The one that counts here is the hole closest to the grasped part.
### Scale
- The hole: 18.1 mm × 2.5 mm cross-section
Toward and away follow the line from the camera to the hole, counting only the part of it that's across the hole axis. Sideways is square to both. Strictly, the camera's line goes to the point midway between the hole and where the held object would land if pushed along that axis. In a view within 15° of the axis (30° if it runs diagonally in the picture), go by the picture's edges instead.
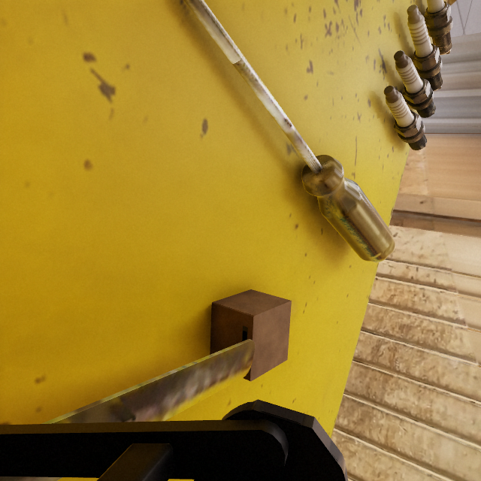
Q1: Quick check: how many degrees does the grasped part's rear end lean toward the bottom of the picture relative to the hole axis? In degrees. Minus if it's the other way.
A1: -1
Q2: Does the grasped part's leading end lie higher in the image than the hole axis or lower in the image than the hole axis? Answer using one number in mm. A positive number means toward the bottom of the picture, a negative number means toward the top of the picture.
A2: 3.9
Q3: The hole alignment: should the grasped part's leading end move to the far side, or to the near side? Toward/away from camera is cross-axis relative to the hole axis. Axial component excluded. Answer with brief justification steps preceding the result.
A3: Leading end at (252, 355), hole at (244, 349)
Gap along the axis ≈ 1.1 mm
Pushed straight in, it lands at (253, 354)
Its miss has a component of 6.7 px to the near side
Scale that way ≈ 1.6 px/mm
Offset = 6.7 / 1.6 = 4.2 mm
Final answer: Far side
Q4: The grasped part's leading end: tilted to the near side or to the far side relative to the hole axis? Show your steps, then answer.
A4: Leading end at (252, 355)
50 mm back along its center line: (184, 387)
If it were straight, that would be at (167, 399)
The difference has a component of 17.2 px to the near side
At about 1.72 px/mm, that's 17.2 / 1.72 = 10.0 mm
Its rear end leans asin(10.0 / 50) = 12° that way, so its leading end points to the far side
Final answer: Far side
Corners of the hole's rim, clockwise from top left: (242, 330), (247, 331), (245, 368), (241, 366)
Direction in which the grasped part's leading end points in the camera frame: [0.50, 0.00, 0.86]
